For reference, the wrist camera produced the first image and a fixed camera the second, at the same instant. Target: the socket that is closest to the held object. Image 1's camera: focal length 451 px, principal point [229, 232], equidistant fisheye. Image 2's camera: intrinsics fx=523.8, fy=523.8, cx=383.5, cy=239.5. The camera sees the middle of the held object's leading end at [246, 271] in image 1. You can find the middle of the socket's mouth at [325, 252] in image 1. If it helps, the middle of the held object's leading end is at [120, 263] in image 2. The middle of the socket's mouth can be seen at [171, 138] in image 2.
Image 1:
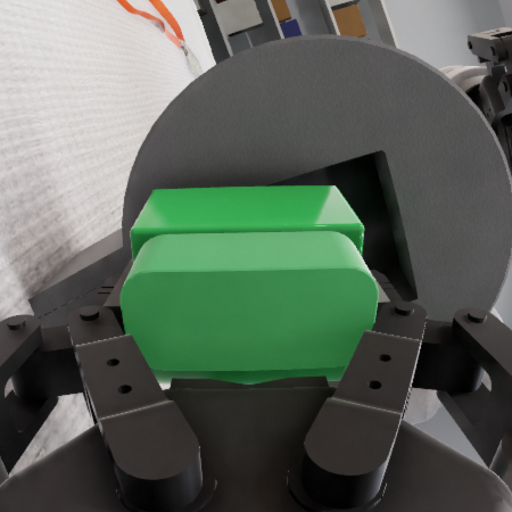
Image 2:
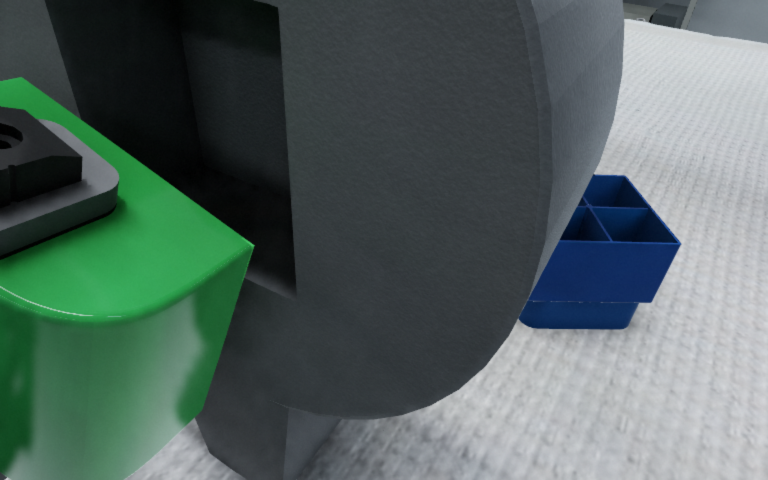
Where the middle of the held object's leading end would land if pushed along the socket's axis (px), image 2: [170, 232]
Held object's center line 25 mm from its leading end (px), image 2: [15, 323]
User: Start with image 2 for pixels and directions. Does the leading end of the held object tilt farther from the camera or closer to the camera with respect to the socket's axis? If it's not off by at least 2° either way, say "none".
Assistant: Farther
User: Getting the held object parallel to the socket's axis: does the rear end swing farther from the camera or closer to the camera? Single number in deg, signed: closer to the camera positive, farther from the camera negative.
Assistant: -6
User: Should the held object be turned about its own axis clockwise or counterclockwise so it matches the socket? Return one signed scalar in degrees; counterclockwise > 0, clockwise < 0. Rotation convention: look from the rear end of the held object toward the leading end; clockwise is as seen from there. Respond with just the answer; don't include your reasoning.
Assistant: 19
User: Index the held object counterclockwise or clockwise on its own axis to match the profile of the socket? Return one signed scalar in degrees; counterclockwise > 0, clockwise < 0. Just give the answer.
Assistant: 19
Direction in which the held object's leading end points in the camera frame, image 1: [0.01, -0.37, 0.93]
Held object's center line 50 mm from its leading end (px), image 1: [250, 355]
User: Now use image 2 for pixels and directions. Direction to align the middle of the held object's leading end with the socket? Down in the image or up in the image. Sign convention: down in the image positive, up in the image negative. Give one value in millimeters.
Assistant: -18.7
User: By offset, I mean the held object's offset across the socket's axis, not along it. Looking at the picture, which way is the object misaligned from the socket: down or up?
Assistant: Down
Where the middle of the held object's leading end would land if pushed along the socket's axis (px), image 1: [249, 255]
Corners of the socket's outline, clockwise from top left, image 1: [218, 200], [384, 149], [418, 299], [271, 339]
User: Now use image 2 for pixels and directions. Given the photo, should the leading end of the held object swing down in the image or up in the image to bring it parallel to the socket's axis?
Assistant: Up
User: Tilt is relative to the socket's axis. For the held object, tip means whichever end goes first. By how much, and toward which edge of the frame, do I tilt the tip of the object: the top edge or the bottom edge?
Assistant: 2° toward the top edge
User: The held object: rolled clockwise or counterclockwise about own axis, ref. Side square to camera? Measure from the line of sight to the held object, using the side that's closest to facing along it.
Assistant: Counterclockwise
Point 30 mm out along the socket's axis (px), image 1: [331, 287]
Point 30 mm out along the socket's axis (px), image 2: [38, 198]
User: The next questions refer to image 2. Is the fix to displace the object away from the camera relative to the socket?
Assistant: No
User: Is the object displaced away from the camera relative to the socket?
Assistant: Yes
